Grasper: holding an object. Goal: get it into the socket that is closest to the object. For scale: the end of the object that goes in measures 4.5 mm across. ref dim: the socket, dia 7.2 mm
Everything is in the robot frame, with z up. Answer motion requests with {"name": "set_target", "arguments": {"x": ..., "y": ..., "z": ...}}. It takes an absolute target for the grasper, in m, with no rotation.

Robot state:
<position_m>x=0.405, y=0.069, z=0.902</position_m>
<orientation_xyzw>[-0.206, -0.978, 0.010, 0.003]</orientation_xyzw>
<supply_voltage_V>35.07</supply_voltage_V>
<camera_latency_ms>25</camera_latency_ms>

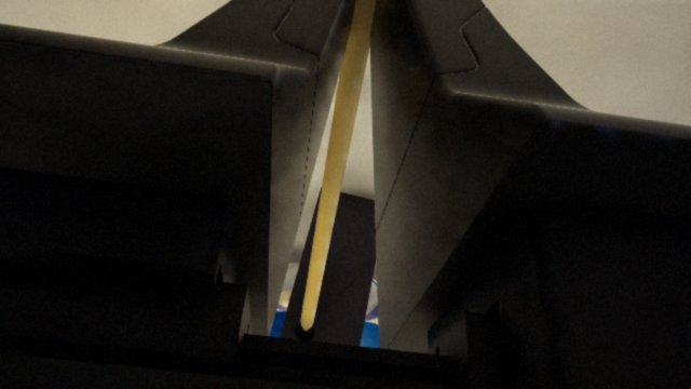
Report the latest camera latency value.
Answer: 25 ms
